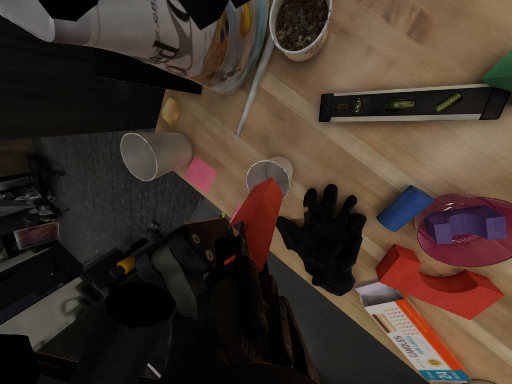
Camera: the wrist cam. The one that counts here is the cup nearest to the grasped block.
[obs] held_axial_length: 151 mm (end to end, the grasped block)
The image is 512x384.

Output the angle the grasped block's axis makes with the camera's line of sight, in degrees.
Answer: 28
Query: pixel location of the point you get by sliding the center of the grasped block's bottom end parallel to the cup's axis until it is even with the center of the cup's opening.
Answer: (271,187)
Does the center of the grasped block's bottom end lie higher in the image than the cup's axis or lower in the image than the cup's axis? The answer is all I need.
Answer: lower
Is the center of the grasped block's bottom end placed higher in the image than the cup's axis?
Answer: no
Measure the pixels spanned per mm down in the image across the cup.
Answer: 0.5
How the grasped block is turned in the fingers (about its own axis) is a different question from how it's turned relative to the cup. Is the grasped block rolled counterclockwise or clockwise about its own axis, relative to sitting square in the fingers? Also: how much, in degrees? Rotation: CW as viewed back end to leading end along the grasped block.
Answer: 1 deg counterclockwise
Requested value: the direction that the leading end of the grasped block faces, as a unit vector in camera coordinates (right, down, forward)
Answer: [0.25, -0.44, 0.86]
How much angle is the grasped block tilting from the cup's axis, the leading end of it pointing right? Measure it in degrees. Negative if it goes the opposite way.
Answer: -7
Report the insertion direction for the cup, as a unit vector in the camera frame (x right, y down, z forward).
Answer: [0.36, -0.37, 0.86]
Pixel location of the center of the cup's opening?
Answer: (267,183)
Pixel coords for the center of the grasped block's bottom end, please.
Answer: (268,190)
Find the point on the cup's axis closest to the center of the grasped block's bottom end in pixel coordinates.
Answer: (264,186)
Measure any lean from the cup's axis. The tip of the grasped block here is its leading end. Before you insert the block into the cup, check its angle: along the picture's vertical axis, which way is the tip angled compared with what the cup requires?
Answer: Up
